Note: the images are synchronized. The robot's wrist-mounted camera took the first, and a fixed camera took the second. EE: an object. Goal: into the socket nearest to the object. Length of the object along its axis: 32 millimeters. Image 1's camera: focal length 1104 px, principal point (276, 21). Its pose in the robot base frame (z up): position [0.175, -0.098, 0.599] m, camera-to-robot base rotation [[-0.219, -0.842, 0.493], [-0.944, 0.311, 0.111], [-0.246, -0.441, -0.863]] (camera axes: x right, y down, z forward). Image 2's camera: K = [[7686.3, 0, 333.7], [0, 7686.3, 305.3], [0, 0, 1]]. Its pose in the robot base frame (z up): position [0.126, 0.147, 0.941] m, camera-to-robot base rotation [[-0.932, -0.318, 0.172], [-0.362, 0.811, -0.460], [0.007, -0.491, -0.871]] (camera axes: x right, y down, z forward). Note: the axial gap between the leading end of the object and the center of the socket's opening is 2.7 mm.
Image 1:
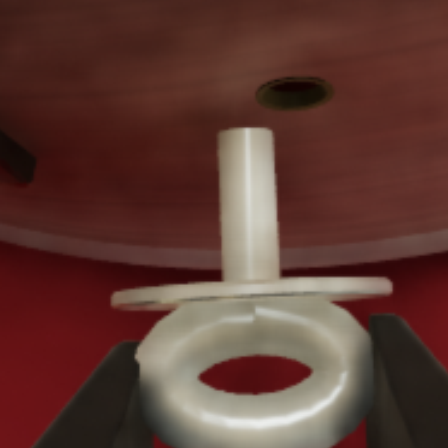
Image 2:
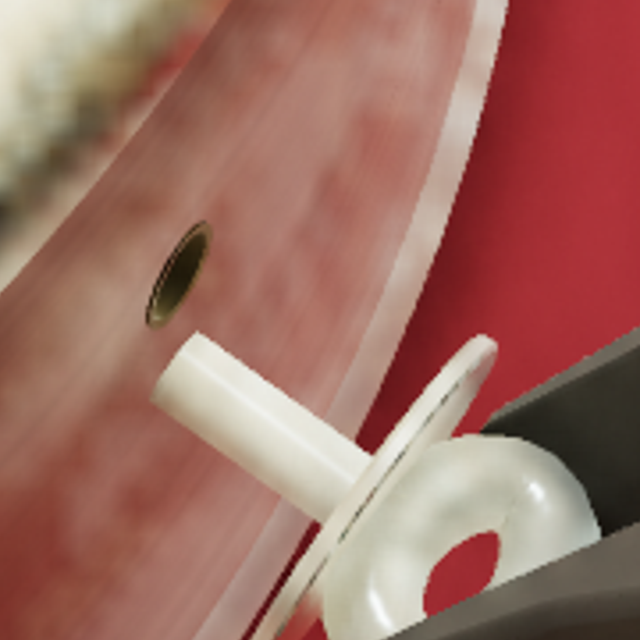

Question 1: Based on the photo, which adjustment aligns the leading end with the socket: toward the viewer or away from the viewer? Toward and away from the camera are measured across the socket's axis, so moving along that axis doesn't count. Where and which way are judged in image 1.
Toward

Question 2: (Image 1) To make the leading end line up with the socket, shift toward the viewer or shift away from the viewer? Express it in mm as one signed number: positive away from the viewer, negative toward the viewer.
-2.2

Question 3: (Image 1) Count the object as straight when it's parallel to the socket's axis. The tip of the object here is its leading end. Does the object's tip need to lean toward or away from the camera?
It needs to lean away from the camera.

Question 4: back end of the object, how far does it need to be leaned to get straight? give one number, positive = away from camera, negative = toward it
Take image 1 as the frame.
-12°
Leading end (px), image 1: (245, 132)
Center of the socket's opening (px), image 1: (295, 96)
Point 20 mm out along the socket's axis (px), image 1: (309, 294)
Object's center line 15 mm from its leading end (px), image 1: (251, 284)
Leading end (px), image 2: (173, 366)
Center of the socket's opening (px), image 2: (182, 277)
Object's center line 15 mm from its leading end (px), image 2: (358, 499)
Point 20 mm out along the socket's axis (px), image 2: (443, 414)
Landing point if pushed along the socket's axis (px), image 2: (137, 347)
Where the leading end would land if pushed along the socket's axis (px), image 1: (243, 107)
